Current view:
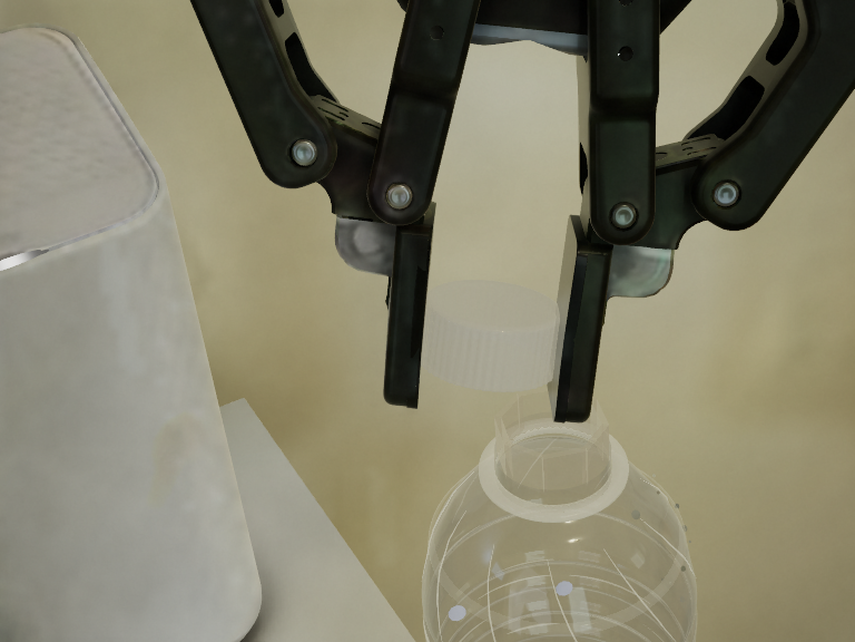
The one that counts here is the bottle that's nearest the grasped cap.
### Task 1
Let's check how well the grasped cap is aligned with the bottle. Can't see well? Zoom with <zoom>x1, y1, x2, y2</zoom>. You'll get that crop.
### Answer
<zoom>240, 150, 690, 600</zoom>
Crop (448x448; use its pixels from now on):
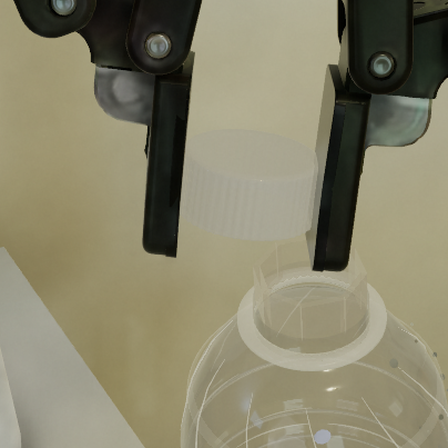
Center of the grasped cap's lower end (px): (245, 211)
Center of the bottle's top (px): (309, 269)
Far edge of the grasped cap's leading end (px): (242, 185)
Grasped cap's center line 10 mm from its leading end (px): (250, 167)
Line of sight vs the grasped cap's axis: 67 deg
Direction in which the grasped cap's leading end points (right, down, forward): [-0.10, 0.93, 0.37]
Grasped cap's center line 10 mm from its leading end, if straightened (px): (242, 172)
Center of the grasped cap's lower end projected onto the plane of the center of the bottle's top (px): (248, 254)
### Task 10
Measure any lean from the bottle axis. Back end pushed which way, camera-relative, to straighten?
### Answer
Toward the camera.
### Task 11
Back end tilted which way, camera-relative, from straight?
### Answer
Away from the camera.
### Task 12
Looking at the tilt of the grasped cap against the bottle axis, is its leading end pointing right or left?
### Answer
Left
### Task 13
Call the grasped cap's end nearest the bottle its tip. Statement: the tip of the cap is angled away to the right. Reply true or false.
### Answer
false
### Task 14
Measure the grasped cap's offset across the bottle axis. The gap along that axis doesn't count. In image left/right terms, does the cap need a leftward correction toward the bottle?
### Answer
No
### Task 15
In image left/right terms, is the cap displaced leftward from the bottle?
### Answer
Yes
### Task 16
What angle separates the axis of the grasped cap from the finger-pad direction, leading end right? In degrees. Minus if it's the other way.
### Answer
-1
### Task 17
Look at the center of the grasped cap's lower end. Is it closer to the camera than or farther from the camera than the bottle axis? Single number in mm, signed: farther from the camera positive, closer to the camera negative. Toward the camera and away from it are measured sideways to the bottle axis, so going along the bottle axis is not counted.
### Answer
6.2
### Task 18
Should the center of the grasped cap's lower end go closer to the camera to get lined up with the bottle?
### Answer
Yes
